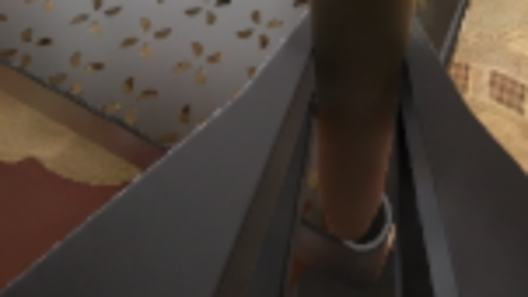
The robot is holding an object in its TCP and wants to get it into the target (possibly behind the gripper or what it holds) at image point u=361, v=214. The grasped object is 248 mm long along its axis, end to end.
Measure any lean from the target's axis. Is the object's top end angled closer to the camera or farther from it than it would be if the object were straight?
It's angled closer to the camera.

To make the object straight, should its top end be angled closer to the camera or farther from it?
It should be angled farther from the camera.

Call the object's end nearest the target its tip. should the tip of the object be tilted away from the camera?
no

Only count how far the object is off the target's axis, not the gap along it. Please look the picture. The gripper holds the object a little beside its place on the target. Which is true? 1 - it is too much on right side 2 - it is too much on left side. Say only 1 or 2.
2

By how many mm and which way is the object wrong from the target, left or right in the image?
3.8 mm left
